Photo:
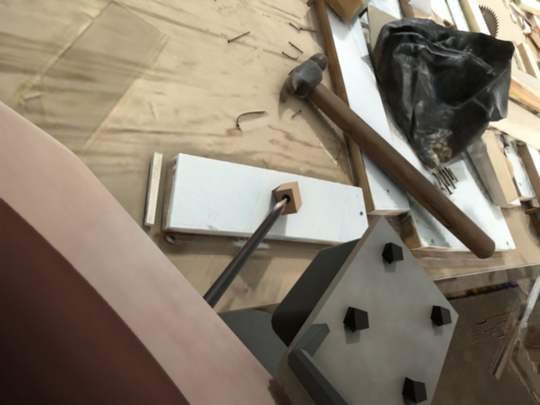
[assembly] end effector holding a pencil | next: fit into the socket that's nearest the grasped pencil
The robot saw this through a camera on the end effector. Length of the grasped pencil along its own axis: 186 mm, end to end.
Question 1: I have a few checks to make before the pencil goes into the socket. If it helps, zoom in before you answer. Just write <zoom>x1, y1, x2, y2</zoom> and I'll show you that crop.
<zoom>240, 140, 340, 240</zoom>
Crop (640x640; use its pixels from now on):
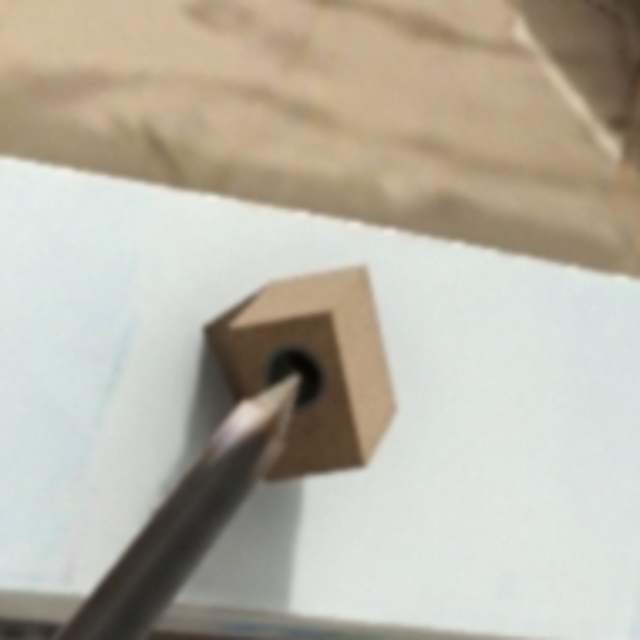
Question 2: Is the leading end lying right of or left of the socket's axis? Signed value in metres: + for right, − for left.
0.002
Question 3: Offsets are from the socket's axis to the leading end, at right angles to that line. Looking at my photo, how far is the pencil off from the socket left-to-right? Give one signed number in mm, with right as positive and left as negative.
+2 mm
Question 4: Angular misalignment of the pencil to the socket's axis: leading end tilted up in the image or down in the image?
up
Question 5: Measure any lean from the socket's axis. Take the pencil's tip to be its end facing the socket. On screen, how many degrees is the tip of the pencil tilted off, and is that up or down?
10.4°, up
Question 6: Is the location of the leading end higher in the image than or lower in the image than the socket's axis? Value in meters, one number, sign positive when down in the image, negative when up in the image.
-0.002
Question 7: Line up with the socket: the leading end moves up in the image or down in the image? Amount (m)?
0.002 m down
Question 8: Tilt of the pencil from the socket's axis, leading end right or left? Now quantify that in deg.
7.7° right
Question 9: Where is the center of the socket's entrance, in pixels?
(294, 377)
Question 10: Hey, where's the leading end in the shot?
(296, 378)
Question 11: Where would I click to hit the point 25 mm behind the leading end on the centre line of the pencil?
(225, 472)
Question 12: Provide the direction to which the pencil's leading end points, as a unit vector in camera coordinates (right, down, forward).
[0.36, -0.42, 0.83]
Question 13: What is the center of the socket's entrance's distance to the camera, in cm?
26.4 cm
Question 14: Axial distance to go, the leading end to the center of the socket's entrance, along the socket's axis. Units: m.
0.009 m
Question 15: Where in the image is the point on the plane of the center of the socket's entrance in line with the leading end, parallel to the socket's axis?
(310, 360)
